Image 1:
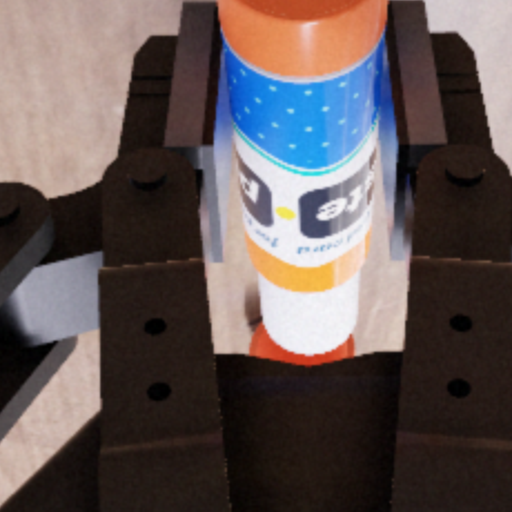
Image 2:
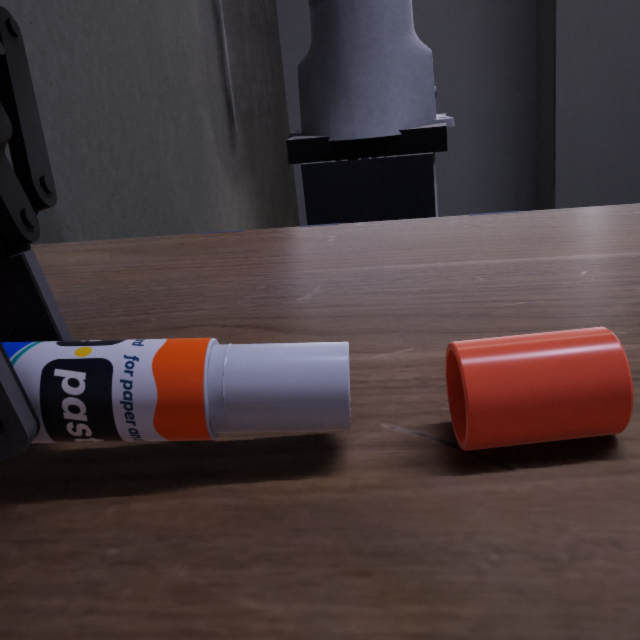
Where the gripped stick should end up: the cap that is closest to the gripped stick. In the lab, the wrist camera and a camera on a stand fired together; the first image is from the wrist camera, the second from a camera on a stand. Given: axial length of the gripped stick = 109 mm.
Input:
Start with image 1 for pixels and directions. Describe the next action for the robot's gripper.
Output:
Swing the gripped stick's back end 2.8° to the left and 4.3° further from the camera, pivoting on its leading end. Shift the gripped stick 3 mm to the left and 4 mm further from the camera. Then push it straight in.
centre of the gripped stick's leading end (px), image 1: (309, 311)
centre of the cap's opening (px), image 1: (301, 349)
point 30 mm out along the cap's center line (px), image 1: (291, 282)
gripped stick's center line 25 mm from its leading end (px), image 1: (308, 255)
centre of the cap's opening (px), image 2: (455, 396)
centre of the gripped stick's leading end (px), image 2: (349, 385)
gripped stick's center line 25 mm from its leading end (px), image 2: (243, 388)
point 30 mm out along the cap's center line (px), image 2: (326, 409)
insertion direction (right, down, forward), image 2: [0.99, -0.11, -0.01]
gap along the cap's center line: 24 mm
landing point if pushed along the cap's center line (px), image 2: (452, 375)
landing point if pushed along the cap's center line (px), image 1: (316, 362)
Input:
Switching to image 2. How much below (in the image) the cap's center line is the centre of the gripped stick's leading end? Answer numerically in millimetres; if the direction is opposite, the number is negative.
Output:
-5
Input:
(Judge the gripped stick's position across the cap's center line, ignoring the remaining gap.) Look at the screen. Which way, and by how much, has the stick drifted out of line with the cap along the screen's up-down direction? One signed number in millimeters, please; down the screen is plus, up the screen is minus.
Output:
-5 mm
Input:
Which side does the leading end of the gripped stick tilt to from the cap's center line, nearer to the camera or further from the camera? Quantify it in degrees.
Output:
1.4° nearer
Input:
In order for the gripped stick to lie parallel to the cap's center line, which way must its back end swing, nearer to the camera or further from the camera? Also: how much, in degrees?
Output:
1.4° nearer
